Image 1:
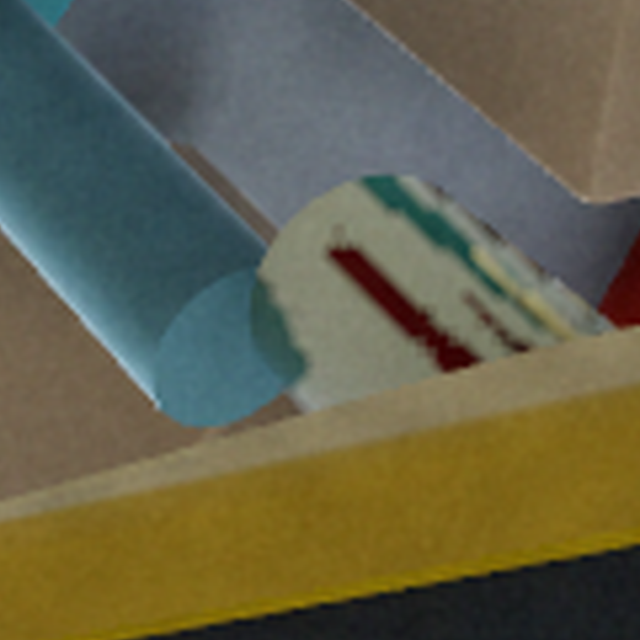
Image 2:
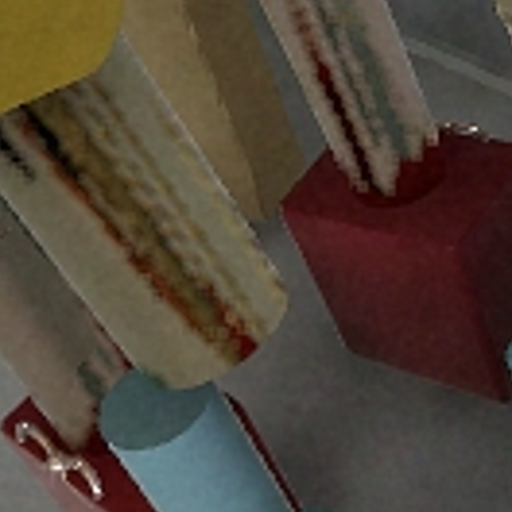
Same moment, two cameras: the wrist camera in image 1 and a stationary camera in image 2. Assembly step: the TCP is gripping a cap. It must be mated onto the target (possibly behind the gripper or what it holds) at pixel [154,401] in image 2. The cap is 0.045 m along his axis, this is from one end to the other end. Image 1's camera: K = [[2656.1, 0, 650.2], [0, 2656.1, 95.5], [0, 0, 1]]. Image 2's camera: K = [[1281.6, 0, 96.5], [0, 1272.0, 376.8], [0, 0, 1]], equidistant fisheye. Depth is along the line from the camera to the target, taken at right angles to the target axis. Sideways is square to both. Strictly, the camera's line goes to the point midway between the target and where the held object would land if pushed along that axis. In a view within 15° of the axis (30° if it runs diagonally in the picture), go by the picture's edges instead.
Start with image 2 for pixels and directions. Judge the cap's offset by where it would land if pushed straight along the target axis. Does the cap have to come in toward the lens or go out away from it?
in
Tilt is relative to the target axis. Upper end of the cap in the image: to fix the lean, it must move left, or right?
right
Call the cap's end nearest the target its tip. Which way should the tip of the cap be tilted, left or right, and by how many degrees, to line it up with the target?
Left, 3.7 degrees
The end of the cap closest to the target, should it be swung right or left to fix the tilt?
It should be swung left.
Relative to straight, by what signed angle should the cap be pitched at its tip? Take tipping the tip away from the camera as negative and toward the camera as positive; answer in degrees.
-11.6°
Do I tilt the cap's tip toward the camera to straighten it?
No.
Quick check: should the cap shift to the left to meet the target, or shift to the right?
It should shift to the left.
